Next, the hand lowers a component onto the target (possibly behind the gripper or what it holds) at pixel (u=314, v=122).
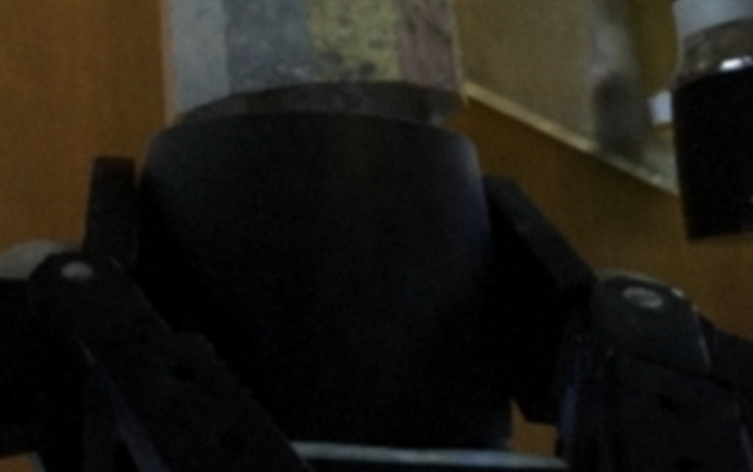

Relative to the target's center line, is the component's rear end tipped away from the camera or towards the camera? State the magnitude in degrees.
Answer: 0 degrees
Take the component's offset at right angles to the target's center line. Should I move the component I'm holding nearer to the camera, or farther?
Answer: I should move it farther.
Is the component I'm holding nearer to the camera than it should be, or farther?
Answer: It's nearer than it should be.
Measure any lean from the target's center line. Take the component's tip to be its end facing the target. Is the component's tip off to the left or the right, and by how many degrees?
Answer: The right, 5°
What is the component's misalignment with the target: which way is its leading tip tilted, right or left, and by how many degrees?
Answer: Right, 5 degrees
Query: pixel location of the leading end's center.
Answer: (304, 147)
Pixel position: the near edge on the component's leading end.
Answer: (299, 109)
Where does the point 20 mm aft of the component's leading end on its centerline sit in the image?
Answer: (305, 273)
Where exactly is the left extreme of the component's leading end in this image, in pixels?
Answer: (146, 146)
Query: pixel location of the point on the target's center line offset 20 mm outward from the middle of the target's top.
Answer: (326, 240)
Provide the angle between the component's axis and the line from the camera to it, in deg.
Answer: 78
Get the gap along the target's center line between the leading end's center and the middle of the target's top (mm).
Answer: 6.2
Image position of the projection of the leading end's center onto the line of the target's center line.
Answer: (317, 158)
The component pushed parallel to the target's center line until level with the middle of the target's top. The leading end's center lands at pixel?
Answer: (301, 109)
